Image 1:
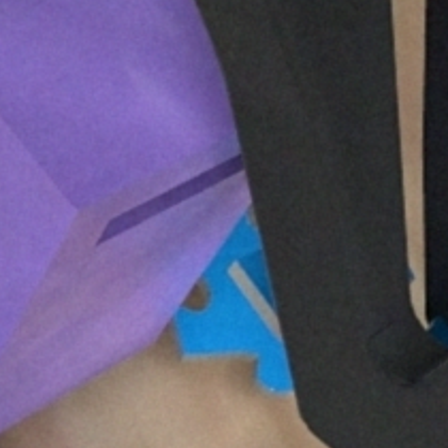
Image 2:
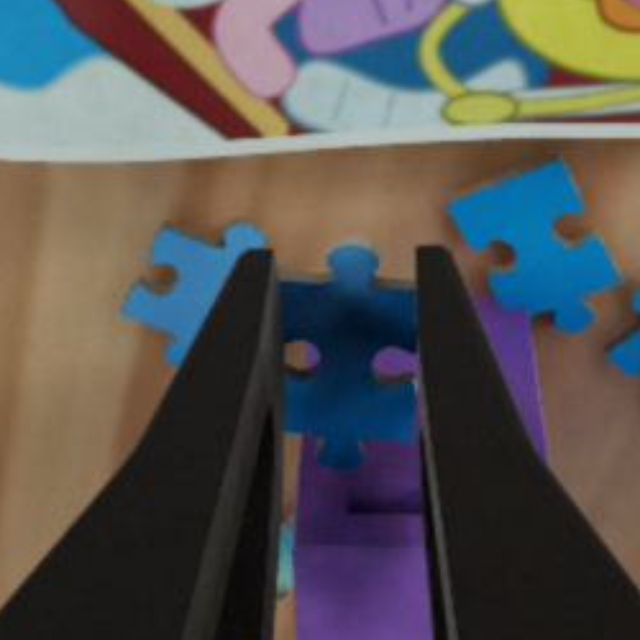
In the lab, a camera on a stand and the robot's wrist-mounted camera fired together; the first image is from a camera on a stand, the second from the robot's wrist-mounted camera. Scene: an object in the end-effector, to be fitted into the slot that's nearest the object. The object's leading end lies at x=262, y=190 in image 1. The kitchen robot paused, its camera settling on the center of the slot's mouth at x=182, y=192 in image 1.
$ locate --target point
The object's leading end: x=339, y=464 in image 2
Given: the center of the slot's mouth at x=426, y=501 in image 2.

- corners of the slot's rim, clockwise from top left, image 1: x=109, y=219, x=265, y=140, x=247, y=167, x=93, y=247
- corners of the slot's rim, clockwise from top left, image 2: x=346, y=486, x=505, y=488, x=508, y=515, x=345, y=513
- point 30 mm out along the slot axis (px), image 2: x=430, y=274
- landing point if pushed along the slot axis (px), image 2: x=339, y=478
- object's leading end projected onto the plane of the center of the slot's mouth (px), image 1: x=248, y=173

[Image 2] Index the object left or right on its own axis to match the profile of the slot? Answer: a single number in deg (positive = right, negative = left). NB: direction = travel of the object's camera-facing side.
+1

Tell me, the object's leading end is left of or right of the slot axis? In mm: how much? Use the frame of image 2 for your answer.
left, 9.4 mm

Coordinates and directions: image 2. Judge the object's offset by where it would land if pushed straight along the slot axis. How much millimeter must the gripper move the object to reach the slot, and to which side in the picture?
9.4 mm to the right

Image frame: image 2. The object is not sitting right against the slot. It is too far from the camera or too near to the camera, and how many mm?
Too far from the camera, by 3.3 mm.

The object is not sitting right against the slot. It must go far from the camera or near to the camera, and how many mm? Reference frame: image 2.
Near to the camera, by 3.3 mm.

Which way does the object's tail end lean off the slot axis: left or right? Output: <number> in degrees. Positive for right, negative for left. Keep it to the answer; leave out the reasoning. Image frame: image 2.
+4

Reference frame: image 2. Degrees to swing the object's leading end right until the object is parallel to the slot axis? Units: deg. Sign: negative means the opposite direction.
+4

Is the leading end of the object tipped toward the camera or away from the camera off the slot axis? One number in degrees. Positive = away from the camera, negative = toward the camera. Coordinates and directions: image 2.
+1
